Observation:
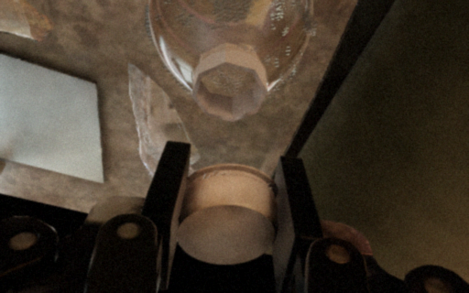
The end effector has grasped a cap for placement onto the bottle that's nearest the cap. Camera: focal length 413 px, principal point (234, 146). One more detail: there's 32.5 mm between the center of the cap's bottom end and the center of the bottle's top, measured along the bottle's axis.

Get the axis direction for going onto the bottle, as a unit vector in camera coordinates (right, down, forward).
[0.00, -0.72, 0.69]
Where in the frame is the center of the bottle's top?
(229, 93)
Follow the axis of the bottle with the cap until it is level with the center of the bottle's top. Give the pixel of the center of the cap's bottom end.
(229, 124)
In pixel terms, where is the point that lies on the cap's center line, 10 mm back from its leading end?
(228, 226)
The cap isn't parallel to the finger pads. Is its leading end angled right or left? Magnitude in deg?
Left, 4°
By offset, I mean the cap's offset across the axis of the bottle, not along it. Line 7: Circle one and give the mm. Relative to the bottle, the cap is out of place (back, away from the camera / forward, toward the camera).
Back, away from the camera, 14 mm
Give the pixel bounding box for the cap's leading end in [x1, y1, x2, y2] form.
[176, 162, 279, 230]
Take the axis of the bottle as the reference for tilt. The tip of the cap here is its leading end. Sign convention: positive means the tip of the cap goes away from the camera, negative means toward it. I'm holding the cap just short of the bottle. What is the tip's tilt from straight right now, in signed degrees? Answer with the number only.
5
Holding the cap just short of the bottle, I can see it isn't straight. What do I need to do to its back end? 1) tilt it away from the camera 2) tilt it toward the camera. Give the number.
1
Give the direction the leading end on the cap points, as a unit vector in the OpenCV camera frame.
[-0.02, -0.65, 0.76]
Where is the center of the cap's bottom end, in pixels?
(228, 199)
